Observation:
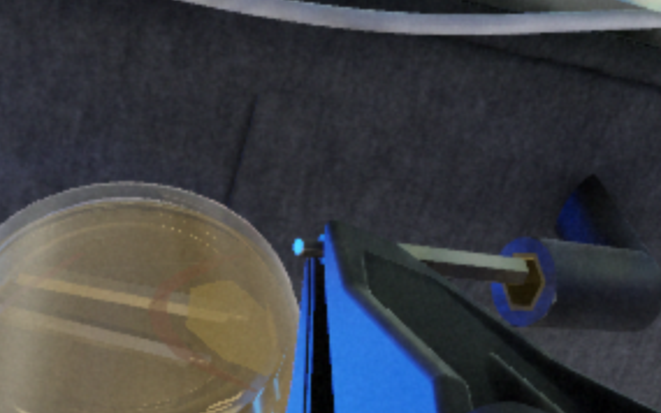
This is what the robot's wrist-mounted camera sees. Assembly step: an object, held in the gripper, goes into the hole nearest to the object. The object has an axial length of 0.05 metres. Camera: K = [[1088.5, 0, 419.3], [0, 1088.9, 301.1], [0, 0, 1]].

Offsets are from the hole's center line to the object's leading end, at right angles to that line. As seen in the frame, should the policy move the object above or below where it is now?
Below
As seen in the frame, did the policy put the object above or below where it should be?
Above
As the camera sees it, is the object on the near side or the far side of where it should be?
the near side
